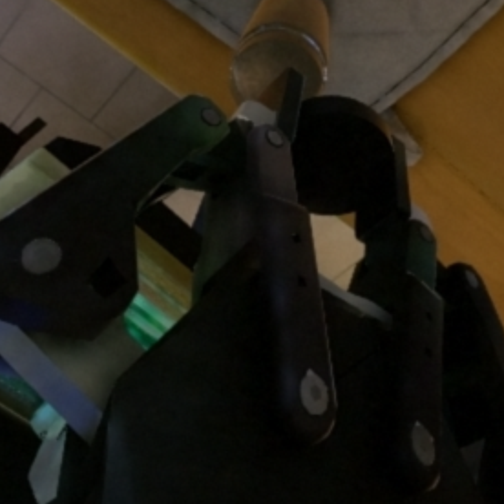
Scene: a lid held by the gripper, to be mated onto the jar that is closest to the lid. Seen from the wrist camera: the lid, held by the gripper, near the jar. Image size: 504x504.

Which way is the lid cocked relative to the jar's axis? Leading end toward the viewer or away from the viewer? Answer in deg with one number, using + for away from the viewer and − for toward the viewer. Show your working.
If it were straight, the lid would be seen about 33° from end-on
It's seen about 37° from end-on
Its rear end leans 37 - 33 = 4° away from the viewer, so its leading end points toward the viewer
So: -4
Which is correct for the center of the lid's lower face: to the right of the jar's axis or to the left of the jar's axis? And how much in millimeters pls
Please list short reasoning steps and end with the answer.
Leading end at (330, 148), jar at (276, 83)
Gap along the axis ≈ 17.9 mm
Pushed straight on, it lands at (330, 122)
Its miss has a component of 58.0 px to the right
Scale that way ≈ 2.61 px/mm
Offset = 58.0 / 2.61 = 22.2 mm
So: 22.2 mm right
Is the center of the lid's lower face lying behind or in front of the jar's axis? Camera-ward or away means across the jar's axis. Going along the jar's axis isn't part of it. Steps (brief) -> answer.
Leading end at (330, 148), jar at (276, 83)
Gap along the axis ≈ 17.9 mm
Pushed straight on, it lands at (330, 122)
Its miss has a component of 33.0 px away from the viewer
Scale that way ≈ 2.33 px/mm
Offset = 33.0 / 2.33 = 14.2 mm
So: Behind
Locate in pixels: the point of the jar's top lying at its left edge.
(228, 78)
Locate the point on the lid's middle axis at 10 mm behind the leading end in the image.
(331, 166)
